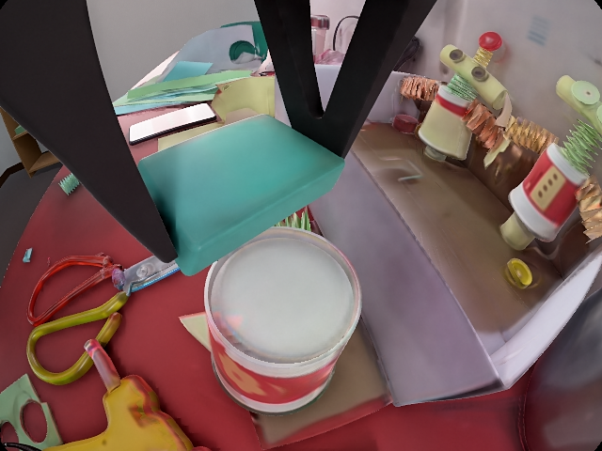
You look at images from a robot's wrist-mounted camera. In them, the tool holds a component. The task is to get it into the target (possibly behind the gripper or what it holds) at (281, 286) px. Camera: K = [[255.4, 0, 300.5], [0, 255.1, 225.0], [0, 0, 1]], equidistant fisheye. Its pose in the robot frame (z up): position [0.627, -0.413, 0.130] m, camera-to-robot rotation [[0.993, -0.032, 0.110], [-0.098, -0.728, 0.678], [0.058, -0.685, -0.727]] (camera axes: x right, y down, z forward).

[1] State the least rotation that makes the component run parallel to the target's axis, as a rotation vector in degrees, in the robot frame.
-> [-2, -1, 0]
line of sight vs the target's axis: 29 degrees
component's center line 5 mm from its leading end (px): (225, 171)
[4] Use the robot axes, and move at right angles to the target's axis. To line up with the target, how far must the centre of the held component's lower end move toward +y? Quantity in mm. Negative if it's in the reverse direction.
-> -15.5
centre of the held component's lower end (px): (227, 185)
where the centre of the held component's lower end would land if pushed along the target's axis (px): (239, 251)
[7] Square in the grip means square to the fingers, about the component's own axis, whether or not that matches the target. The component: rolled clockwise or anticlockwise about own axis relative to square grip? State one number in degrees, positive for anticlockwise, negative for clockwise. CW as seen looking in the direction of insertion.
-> +1
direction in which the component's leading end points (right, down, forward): [-0.08, 0.66, 0.74]
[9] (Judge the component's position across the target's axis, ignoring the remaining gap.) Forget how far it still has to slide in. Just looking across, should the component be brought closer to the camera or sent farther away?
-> closer
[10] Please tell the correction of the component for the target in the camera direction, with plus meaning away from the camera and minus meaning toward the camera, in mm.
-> -16.9 mm
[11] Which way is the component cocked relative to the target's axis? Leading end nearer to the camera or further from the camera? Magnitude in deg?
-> 2 degrees further
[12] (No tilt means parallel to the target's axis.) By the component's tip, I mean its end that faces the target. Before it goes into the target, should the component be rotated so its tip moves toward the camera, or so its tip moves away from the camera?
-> It should be rotated so its tip moves toward the camera.
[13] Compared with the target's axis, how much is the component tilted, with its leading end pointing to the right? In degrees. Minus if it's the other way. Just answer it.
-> -1
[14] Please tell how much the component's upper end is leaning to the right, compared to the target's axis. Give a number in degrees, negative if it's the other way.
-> +1
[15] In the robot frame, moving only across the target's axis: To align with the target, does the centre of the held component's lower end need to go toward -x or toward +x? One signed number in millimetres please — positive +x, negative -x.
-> +14.5
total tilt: 2 degrees
